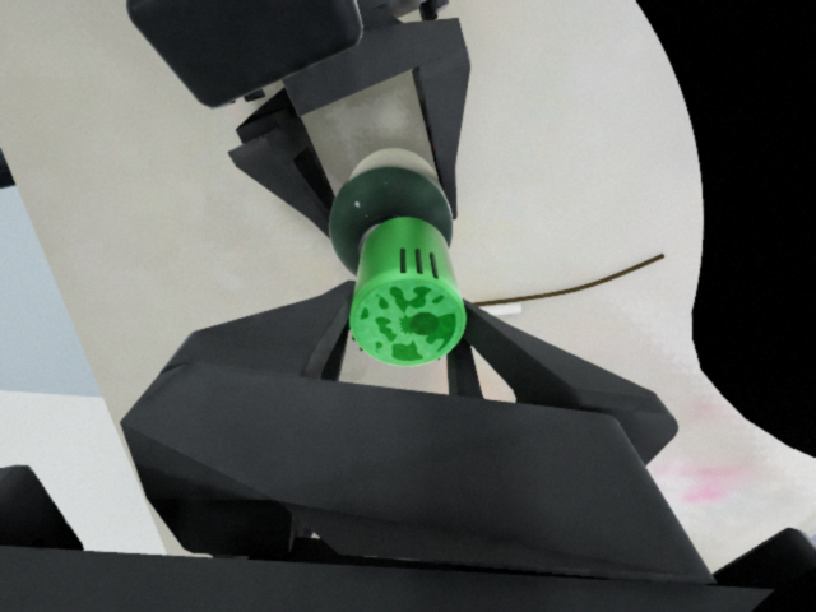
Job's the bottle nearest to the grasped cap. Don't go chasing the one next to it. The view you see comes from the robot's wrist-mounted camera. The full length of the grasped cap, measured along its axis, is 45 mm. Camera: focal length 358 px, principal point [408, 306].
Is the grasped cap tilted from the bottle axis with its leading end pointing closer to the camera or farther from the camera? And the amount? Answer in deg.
5° closer

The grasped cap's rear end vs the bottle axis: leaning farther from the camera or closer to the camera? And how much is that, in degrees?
5° farther

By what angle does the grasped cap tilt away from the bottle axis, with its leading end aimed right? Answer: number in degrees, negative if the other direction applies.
-1
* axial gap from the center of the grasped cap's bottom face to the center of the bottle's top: 2.6 mm

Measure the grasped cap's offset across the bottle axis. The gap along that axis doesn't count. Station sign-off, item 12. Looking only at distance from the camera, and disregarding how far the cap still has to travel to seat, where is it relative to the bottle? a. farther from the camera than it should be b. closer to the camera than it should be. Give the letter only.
a

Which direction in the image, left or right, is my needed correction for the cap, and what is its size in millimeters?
Left, 6.8 mm

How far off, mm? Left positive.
-6.8 mm
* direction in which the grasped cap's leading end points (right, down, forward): [-0.03, -0.57, 0.82]
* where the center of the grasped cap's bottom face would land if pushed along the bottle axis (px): [405, 256]
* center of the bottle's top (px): [389, 252]
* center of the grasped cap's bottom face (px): [405, 258]
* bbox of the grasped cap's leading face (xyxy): [360, 216, 448, 295]
